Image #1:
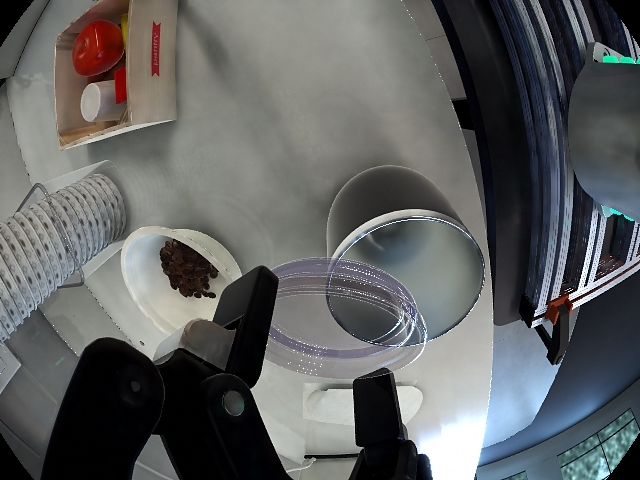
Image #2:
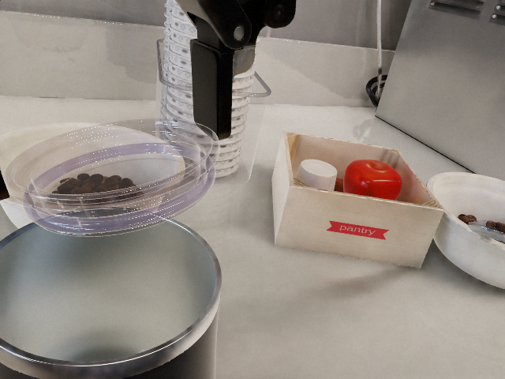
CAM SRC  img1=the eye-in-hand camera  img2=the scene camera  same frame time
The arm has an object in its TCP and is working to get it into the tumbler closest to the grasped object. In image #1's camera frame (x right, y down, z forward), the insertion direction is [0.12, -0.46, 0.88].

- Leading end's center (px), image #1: [332, 312]
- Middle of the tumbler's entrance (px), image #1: [408, 294]
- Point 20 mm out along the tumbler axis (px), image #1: [416, 324]
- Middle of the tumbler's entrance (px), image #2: [106, 267]
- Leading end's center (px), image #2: [126, 189]
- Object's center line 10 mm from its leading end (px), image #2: [120, 166]
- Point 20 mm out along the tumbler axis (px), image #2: [106, 218]
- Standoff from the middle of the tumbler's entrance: 10.8 mm
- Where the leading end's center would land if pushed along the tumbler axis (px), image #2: [125, 212]
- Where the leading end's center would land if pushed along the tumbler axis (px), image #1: [334, 297]
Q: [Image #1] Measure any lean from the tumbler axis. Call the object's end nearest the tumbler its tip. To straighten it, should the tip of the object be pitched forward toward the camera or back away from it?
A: The tip should be pitched back away from the camera.
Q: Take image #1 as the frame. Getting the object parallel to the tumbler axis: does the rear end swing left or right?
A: Right
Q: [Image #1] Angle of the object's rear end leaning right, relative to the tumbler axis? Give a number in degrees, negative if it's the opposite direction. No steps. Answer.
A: -3
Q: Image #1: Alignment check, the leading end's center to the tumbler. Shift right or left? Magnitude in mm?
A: 35.1 mm right
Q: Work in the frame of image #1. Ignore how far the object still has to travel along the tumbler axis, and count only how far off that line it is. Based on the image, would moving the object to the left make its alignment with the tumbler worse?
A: Yes
